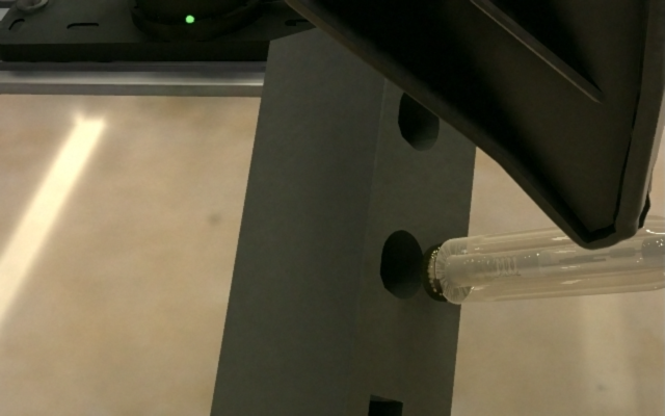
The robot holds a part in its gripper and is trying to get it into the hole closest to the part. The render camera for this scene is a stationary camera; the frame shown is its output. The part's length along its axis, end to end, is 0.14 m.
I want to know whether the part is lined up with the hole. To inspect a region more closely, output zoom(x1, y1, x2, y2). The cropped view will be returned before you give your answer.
zoom(355, 70, 665, 380)
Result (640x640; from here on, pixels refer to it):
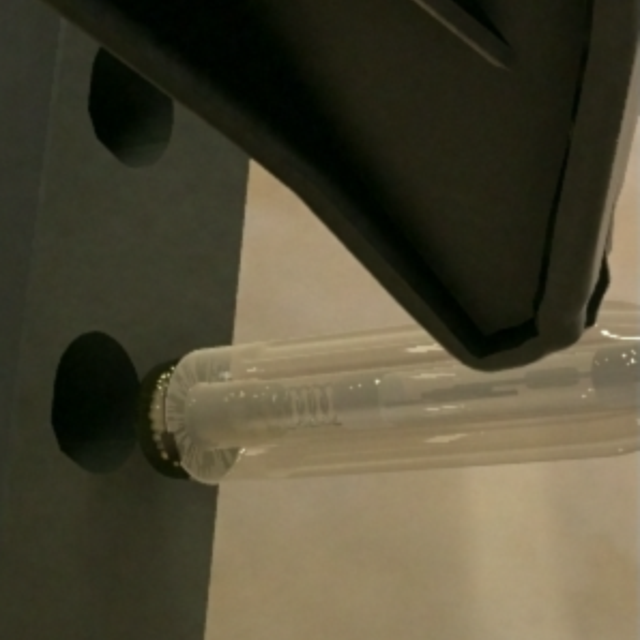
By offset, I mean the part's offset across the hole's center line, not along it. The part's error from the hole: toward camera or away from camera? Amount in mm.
Away from camera, 4 mm.
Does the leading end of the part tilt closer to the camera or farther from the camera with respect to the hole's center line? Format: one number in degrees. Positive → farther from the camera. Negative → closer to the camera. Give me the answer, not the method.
+1
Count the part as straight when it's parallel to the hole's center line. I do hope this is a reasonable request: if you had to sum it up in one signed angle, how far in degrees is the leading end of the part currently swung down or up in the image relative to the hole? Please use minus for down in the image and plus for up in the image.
-2°
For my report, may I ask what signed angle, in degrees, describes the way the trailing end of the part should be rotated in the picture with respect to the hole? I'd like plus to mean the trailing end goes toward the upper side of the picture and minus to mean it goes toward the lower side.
-2°
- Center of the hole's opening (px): (96, 404)
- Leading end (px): (161, 421)
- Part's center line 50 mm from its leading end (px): (596, 379)
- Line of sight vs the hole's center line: 52 degrees
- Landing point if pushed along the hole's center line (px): (120, 423)
